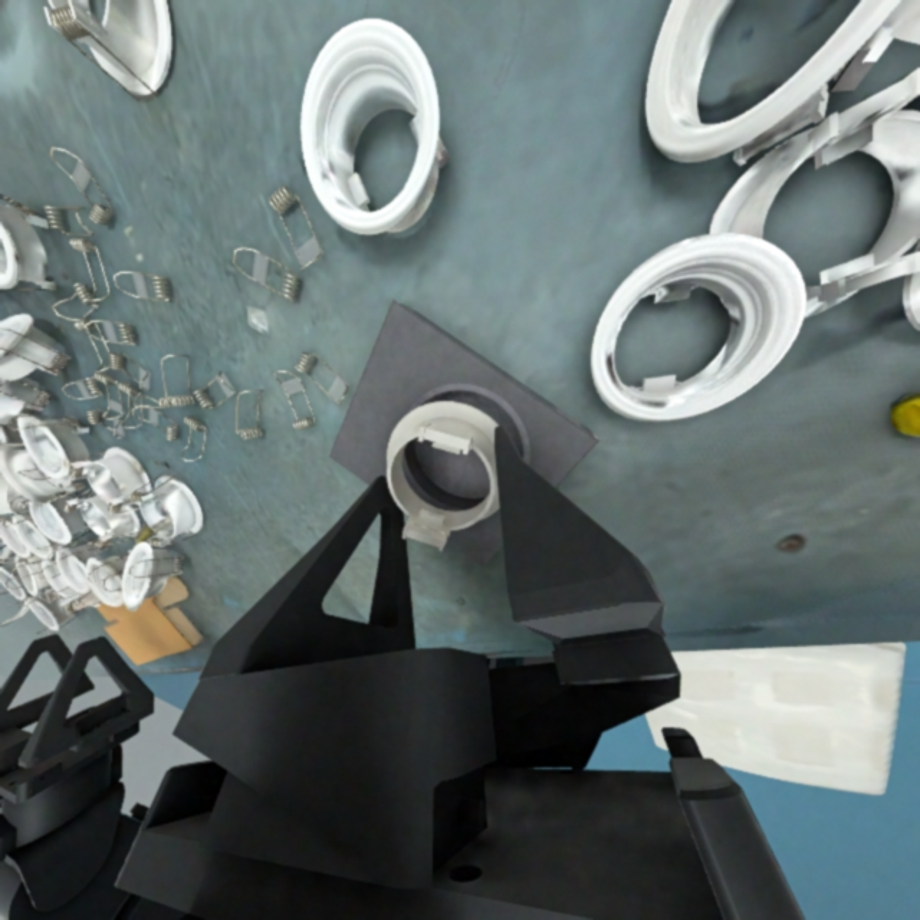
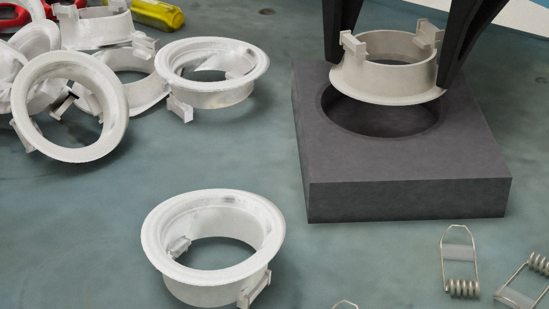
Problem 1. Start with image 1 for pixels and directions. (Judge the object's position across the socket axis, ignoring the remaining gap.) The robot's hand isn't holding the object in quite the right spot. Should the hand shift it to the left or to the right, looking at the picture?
It should shift it to the right.
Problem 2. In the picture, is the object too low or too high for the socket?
It's too low in the picture.
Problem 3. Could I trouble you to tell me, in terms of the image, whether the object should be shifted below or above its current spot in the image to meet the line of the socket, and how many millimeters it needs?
Above, 2.3 mm
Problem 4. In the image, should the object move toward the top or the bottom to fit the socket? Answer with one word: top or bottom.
top
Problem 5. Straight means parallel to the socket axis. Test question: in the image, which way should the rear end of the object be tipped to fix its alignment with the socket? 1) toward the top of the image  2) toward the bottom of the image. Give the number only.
1
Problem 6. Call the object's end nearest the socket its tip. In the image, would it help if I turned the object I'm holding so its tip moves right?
Yes
